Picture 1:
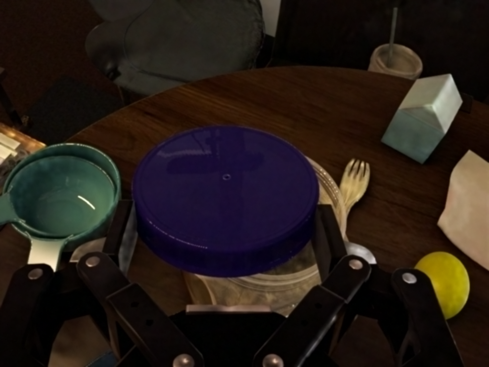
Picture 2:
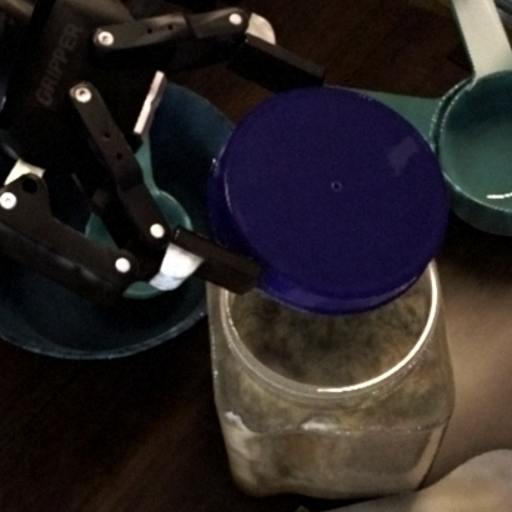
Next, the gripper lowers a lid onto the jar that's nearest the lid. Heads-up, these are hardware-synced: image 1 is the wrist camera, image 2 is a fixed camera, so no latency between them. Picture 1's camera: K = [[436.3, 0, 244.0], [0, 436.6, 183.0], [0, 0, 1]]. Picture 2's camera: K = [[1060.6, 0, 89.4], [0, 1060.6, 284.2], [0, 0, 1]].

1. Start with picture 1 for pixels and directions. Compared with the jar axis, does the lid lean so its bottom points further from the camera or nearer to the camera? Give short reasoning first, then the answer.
Bottom at (226, 201)
10 mm back along its center line: (226, 187)
If it were straight, that would be at (227, 192)
The difference has a component of 4.9 px further from the camera
At about 1.75 px/mm, that's 4.9 / 1.75 = 2.8 mm
Its back end leans asin(2.8 / 10) = 16° that way, so its bottom points nearer to the camera
Final answer: Nearer

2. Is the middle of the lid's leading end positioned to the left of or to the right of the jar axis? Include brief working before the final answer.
Bottom at (226, 201), jar at (271, 206)
Gap along the axis ≈ 21.1 mm
Pushed straight on, it lands at (224, 220)
Its miss has a component of 43.4 px to the left
Scale that way ≈ 1.78 px/mm
Offset = 43.4 / 1.78 = 24.4 mm
Final answer: Left

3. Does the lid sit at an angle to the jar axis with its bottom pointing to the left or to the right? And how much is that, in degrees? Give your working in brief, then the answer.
Bottom at (226, 201)
10 mm back along its center line: (226, 187)
If it were straight, that would be at (227, 192)
The difference has a component of 1.6 px to the left
At about 2.02 px/mm, that's 1.6 / 2.02 = 0.8 mm
Its back end leans asin(0.8 / 10) = 5° that way, so its bottom points to the right
Final answer: Right, 5 deg

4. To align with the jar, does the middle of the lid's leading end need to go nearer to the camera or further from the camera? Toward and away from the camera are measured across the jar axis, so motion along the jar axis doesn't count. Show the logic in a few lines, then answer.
Picture 1: bottom at (226, 201), jar at (271, 206)
Picture 2: bottom at (323, 205), jar at (327, 290)
Let g be the gap along the axis, d the offset away from picture 1's camera, and s the offset to the right in picture 1
s ≈ -24.4 mm
In picture 1 it looks -4.0 mm out along the axis: 0.49 g + 0.87 d + 0.09 s = -4.0
In picture 2 it looks 34.1 mm out along the axis: 0.41 g - 0.35 d - 0.84 s = 34.1
Solving: g = 21.2 mm, d = -14.0 mm
Final answer: Further

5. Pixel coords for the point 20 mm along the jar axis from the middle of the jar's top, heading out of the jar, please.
(276, 188)

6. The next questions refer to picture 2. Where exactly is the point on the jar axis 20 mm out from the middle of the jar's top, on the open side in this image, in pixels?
(328, 269)

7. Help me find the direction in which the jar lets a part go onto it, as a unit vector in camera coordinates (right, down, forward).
[0.18, 0.42, 0.89]

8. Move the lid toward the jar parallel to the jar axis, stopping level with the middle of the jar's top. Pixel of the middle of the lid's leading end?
(322, 229)
